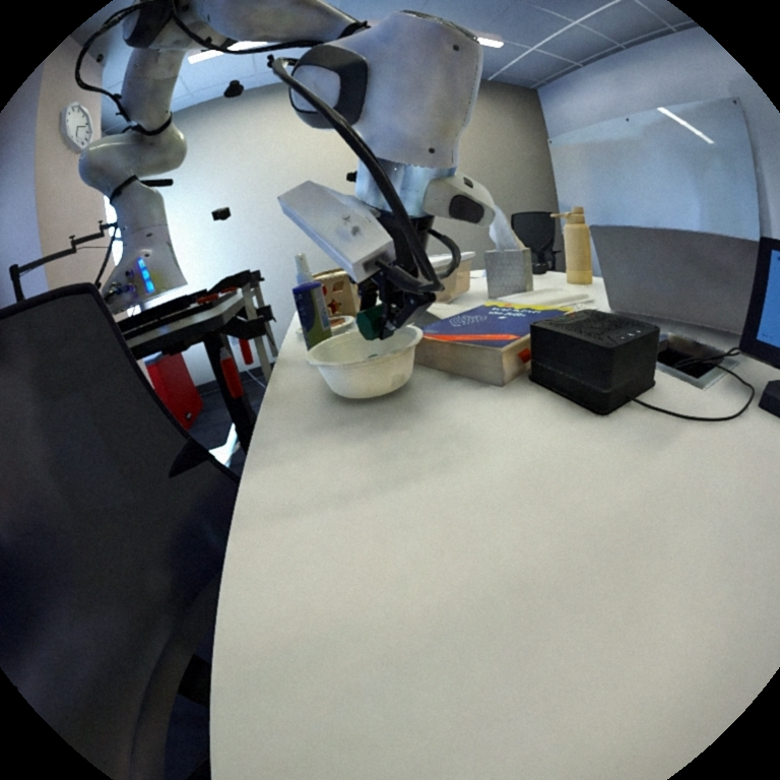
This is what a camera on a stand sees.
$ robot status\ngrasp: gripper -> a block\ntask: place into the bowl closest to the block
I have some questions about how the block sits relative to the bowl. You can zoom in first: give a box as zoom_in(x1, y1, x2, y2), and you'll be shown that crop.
zoom_in(260, 180, 550, 470)
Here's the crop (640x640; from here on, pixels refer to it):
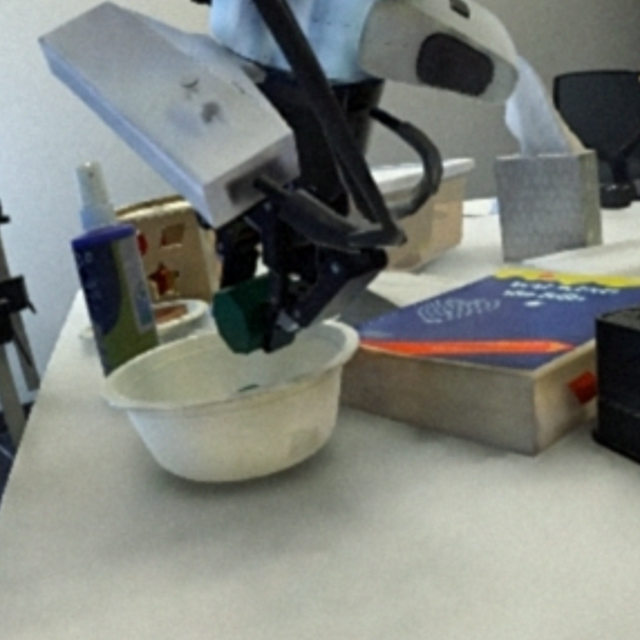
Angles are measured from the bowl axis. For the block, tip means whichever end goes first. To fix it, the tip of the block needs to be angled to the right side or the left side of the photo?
It needs to be angled to the left side.
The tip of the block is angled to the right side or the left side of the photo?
It is angled to the right side.
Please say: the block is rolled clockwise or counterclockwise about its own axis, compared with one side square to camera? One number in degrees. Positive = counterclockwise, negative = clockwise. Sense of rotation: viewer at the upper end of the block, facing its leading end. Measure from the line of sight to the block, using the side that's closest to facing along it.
29
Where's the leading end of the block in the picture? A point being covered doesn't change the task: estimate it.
[267, 341]
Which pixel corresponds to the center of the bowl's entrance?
[228, 357]
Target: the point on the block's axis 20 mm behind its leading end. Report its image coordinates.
[257, 309]
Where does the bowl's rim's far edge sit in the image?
[225, 330]
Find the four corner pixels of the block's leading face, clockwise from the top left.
[231, 353], [286, 329], [303, 330], [247, 355]
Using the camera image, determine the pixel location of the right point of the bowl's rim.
[344, 335]
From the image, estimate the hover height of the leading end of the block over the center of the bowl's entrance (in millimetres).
4.9 mm
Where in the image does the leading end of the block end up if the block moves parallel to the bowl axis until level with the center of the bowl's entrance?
[269, 349]
